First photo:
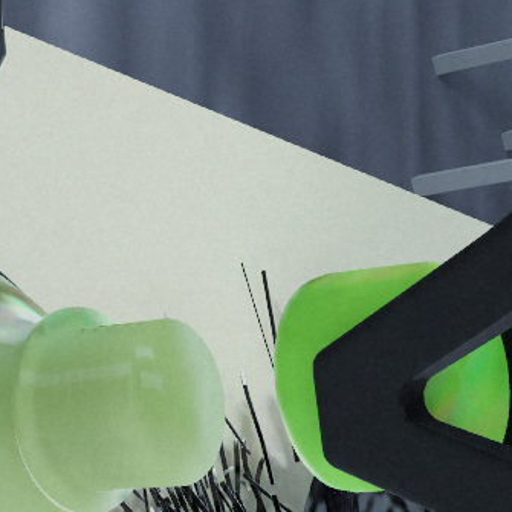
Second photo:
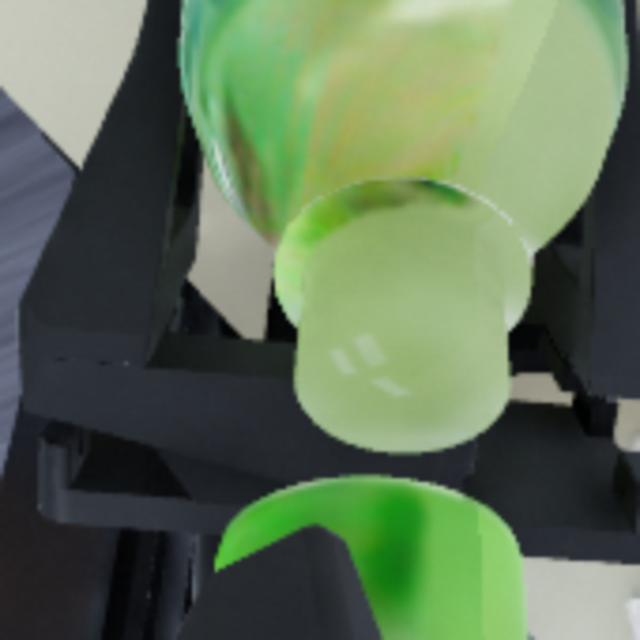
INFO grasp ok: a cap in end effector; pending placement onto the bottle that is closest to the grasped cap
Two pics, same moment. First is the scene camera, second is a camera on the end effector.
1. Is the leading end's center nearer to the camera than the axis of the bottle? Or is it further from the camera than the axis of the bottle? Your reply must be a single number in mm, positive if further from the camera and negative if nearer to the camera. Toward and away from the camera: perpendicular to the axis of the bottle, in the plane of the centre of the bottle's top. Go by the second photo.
-3.1
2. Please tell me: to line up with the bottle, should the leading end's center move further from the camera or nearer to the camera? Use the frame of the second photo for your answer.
further
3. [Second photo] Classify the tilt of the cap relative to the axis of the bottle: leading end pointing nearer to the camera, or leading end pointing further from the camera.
nearer
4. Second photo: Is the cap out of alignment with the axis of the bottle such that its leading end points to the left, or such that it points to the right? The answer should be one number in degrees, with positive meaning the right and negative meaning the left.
0
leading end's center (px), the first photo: x=337, y=382
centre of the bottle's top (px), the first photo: x=176, y=401
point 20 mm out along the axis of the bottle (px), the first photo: x=290, y=389
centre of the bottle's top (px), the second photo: x=402, y=388
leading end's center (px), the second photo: x=370, y=560
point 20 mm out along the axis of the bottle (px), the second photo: x=401, y=537
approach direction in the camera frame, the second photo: [-0.01, -0.80, 0.59]
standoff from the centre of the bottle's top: 24.9 mm
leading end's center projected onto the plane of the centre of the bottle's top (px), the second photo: x=375, y=370
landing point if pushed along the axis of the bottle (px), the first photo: x=194, y=398
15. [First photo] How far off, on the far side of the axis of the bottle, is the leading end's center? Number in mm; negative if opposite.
+4.3
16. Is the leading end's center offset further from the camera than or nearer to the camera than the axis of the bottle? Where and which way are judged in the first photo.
further
